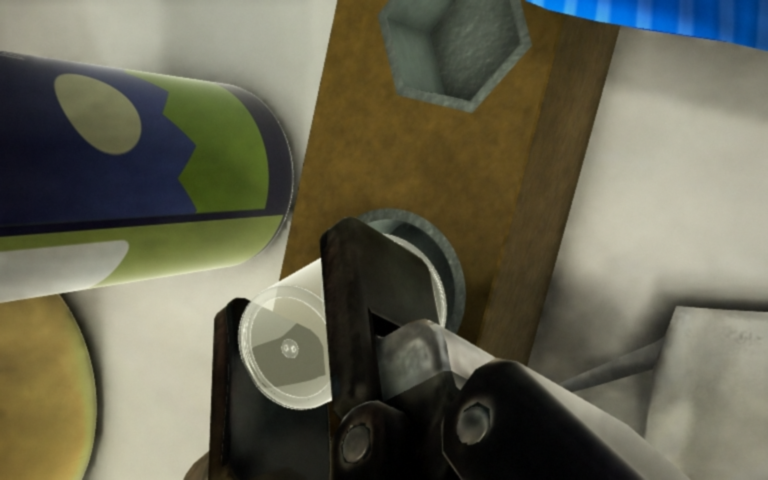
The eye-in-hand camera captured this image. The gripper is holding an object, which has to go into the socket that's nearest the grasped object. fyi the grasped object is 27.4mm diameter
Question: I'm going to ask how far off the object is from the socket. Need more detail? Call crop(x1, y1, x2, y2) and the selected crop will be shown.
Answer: crop(260, 130, 570, 440)
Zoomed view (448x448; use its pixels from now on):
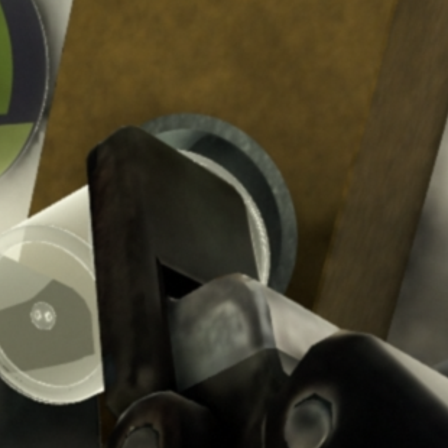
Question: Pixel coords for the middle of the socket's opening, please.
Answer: [187, 231]
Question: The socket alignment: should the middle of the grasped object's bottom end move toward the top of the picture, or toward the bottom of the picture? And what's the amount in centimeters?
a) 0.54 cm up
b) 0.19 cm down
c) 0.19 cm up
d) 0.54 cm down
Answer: c
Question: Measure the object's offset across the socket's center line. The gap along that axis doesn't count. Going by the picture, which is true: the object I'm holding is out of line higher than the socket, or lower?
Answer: lower
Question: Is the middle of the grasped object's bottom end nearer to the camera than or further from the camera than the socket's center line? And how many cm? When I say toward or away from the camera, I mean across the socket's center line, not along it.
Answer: 0.04 cm nearer
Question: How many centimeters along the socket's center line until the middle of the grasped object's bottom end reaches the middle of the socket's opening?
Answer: 0.47 cm
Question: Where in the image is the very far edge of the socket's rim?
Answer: [104, 254]
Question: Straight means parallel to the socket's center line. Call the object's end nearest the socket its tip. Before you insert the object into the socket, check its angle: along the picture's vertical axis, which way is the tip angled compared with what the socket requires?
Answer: Up
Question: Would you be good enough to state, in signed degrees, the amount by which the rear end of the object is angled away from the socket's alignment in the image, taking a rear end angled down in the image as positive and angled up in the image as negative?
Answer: +6°
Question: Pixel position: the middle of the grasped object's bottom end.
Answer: [177, 248]
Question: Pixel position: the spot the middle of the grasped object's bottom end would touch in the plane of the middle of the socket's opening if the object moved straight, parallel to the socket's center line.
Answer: [193, 243]
